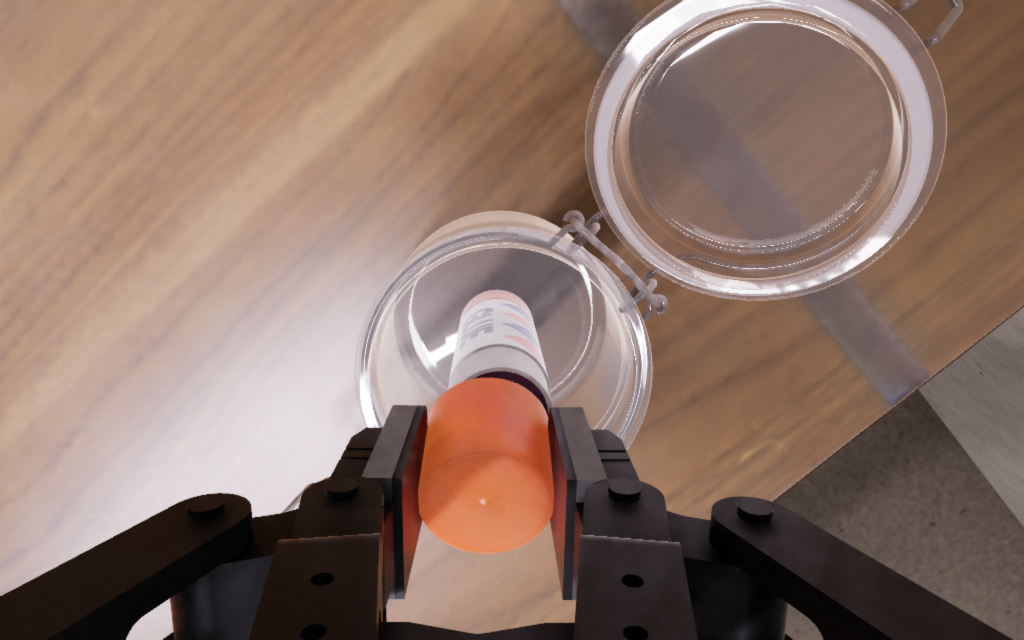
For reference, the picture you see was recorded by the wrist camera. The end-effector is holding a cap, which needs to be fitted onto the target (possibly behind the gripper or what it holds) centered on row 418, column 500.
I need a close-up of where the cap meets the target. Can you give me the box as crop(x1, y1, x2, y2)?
crop(350, 330, 570, 550)
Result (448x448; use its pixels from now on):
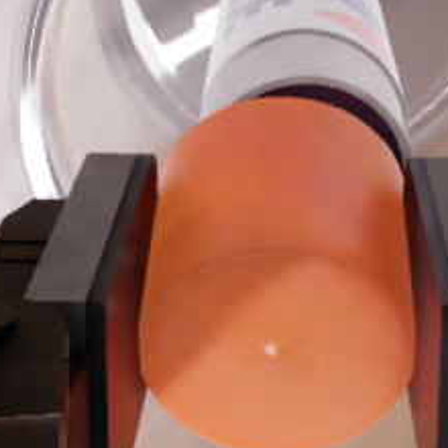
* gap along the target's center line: 7.7 mm
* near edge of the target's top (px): [303, 75]
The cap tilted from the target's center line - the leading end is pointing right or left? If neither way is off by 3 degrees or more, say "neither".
neither
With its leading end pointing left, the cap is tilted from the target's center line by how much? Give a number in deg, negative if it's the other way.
-1
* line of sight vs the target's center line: 20 degrees
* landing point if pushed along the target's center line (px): [281, 177]
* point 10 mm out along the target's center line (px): [306, 213]
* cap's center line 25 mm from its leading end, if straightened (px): [281, 299]
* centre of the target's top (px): [305, 181]
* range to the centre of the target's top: 17.2 cm
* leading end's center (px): [281, 201]
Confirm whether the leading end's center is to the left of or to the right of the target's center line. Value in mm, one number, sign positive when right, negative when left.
-2.7
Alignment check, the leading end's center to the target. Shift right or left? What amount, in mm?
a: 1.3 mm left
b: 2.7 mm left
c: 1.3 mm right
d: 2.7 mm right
d
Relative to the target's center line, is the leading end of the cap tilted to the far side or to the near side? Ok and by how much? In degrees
near side, 15 degrees
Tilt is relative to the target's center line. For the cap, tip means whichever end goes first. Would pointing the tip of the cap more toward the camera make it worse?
Yes
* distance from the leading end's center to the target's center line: 2.8 mm
